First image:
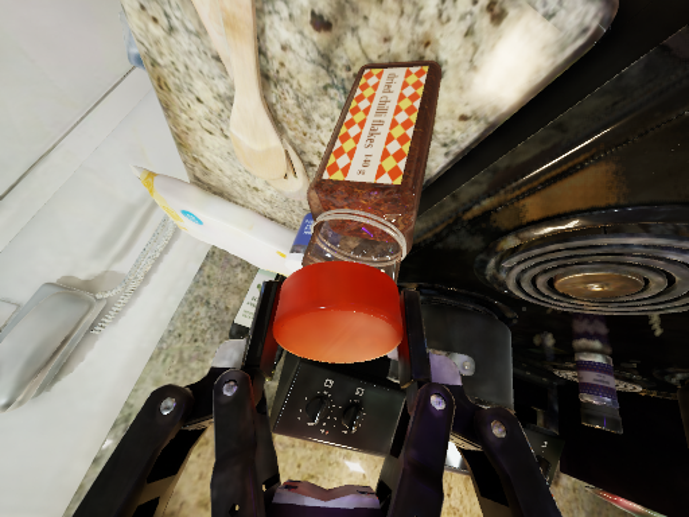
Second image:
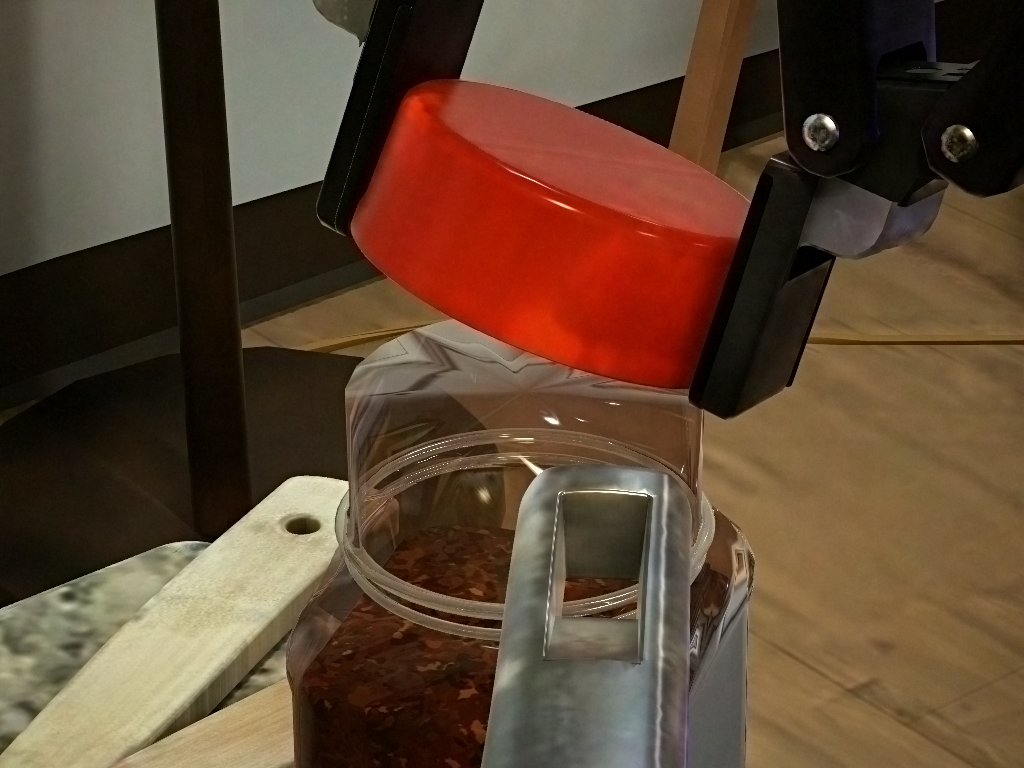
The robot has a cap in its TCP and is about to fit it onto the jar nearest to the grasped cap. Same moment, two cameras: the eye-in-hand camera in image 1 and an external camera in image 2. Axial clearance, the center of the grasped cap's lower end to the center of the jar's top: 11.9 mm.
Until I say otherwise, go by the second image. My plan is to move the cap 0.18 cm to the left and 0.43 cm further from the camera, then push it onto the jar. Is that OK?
No. That move goes the wrong way. Tilt the cap's back end 21.1° to the left and 10.5° nearer to the camera, pivoting on its leading end. Shift the cap 0.18 cm to the left and 0.43 cm nearer to the camera. Then slide it straight on.
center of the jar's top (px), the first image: (347, 278)
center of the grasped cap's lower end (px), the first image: (339, 297)
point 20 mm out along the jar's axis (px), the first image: (336, 316)
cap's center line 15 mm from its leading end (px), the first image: (338, 326)
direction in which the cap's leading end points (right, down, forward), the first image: [0.03, -0.74, 0.68]
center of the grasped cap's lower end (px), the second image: (537, 300)
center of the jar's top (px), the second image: (525, 389)
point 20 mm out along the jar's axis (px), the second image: (524, 262)
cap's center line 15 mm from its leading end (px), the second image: (576, 203)
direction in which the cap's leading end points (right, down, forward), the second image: [-0.36, 0.89, 0.28]
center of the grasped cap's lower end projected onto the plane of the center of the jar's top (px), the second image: (537, 375)
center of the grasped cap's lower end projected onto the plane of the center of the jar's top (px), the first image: (346, 275)

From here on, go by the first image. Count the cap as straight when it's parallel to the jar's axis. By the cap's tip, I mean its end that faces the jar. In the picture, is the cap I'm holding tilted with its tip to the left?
Yes

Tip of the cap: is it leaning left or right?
Left.

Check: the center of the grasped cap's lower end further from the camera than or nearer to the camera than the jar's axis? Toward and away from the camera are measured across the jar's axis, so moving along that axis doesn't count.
nearer

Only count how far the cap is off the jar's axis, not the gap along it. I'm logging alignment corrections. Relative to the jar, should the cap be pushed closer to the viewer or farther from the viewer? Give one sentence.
It should be pushed farther from the viewer.
